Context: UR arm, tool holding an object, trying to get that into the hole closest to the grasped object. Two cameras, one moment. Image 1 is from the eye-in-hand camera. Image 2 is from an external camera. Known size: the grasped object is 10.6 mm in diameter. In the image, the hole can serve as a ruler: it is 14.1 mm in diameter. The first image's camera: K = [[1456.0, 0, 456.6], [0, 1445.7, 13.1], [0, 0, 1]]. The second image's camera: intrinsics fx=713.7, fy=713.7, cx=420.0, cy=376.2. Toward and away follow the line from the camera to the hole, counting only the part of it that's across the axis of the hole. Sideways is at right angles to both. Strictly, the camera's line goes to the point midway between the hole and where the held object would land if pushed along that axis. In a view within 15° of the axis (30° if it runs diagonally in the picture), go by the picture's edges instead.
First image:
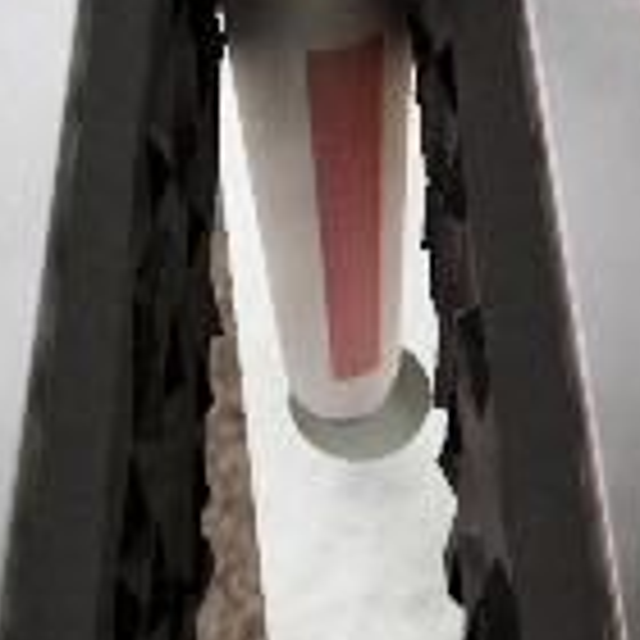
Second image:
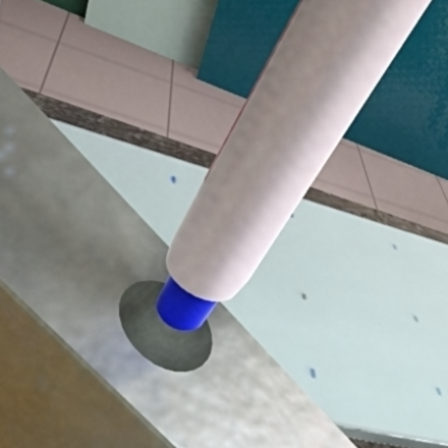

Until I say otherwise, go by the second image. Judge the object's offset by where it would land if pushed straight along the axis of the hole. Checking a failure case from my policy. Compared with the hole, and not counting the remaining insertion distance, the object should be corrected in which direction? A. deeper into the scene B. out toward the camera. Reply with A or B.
B

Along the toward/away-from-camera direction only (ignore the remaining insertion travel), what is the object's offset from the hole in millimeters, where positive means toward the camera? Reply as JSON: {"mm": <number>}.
{"mm": -1.6}

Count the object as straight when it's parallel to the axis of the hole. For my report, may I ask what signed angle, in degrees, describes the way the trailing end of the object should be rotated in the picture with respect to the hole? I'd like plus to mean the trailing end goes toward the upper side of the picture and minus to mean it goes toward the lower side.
-14°

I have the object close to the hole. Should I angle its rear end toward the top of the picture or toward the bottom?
Bottom
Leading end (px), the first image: (343, 394)
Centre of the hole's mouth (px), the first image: (360, 396)
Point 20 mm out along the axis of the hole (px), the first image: (356, 277)
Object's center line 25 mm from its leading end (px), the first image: (337, 304)
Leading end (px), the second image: (177, 315)
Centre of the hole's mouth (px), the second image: (168, 325)
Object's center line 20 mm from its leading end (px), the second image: (241, 209)
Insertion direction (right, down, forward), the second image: [-0.74, 0.42, 0.52]
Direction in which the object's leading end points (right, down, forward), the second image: [-0.57, 0.60, 0.56]
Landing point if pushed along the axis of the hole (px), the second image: (173, 318)
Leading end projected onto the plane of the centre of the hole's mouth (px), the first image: (344, 399)
